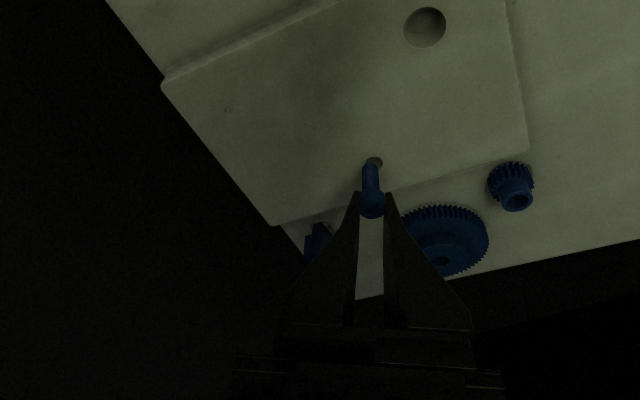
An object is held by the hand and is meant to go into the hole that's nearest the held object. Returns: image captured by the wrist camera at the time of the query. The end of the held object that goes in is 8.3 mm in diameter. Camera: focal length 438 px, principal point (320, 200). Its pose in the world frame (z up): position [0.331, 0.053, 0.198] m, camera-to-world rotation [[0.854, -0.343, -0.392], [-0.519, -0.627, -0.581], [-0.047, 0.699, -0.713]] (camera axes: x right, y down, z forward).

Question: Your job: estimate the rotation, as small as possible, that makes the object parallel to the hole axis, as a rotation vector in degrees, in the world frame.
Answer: [-1, 0, 0]

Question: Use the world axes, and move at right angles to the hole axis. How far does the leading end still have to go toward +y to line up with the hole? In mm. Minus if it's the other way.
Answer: -5.5

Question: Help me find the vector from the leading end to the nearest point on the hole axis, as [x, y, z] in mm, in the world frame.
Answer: [-0.1, -5.5, 0.0]

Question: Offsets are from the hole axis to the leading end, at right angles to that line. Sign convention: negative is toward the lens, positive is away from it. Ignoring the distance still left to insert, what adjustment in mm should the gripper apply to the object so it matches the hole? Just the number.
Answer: 5.1

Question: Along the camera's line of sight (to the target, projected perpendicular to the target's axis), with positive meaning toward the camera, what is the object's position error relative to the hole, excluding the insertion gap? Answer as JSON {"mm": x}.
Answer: {"mm": 5.1}

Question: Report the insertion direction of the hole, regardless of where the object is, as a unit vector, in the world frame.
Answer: [0.00, 0.00, -1.00]

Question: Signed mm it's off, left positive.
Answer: 2.2 mm

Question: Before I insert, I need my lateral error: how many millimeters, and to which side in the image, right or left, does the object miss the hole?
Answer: 2.2 mm, left

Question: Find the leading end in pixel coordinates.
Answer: (370, 169)

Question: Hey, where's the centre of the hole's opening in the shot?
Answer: (374, 163)

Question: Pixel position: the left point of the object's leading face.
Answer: (361, 169)

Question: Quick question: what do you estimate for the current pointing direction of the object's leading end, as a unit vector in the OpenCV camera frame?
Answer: [0.05, -0.71, 0.71]

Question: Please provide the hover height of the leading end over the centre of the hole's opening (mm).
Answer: 10.1

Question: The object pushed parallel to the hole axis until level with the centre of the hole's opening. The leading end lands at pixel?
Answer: (369, 156)

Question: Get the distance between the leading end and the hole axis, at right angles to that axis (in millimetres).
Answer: 5.5
